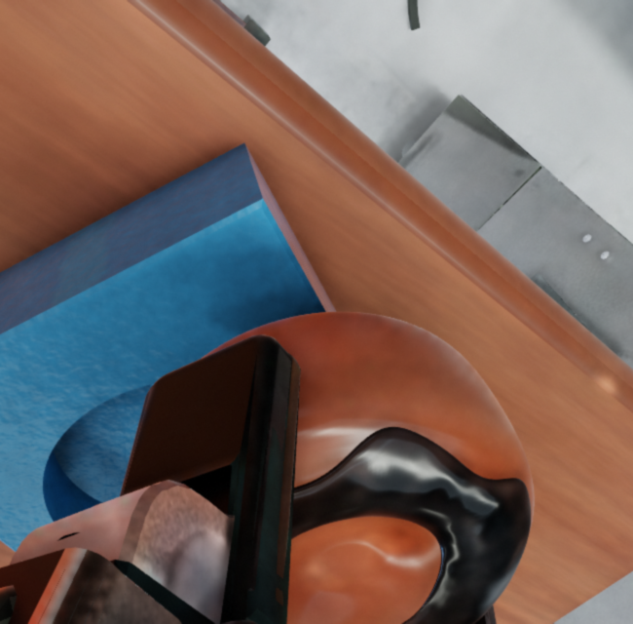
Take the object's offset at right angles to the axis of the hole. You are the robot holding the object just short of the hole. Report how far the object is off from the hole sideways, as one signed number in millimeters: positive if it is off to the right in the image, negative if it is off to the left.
+25.2 mm

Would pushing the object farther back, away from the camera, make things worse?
No

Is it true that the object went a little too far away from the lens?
No

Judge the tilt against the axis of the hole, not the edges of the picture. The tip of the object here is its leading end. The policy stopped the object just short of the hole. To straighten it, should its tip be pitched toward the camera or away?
Its tip should be pitched toward the camera.
